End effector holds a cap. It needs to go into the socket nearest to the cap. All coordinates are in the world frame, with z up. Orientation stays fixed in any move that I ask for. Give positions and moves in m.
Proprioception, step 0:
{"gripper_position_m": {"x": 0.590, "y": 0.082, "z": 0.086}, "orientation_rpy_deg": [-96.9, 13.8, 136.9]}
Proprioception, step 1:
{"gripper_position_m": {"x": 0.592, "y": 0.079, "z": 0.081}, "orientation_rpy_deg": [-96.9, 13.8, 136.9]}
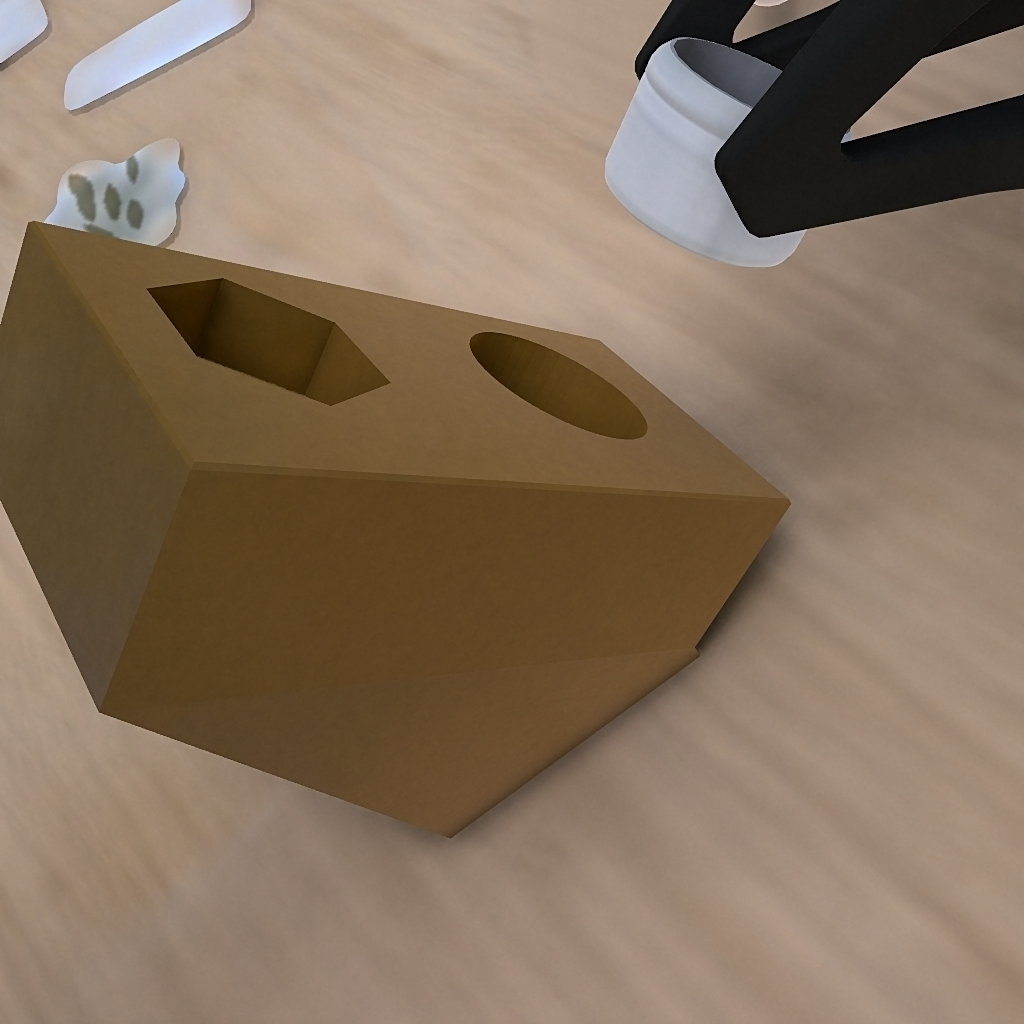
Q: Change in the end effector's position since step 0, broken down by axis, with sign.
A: {"x": 0.002, "y": -0.003, "z": -0.005}
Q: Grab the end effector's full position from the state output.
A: {"x": 0.592, "y": 0.079, "z": 0.081}
